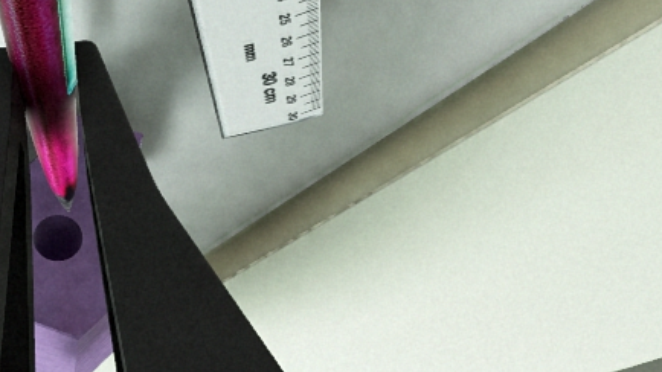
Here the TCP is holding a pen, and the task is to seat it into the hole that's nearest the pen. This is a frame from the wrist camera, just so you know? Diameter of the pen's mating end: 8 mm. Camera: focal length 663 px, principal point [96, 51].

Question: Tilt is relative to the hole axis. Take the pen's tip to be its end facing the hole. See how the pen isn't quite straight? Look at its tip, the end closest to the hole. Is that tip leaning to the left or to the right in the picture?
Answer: Right
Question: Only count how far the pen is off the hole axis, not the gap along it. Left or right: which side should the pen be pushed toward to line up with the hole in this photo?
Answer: left
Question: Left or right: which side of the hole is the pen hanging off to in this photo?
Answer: right
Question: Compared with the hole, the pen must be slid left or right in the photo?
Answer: Left
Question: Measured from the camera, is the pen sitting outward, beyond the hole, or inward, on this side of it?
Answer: Outward
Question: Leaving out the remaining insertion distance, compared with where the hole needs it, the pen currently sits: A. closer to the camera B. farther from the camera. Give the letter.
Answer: B
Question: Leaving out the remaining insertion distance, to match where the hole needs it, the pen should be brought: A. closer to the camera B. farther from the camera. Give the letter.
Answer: A
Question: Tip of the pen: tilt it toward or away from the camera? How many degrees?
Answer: Toward, 12°
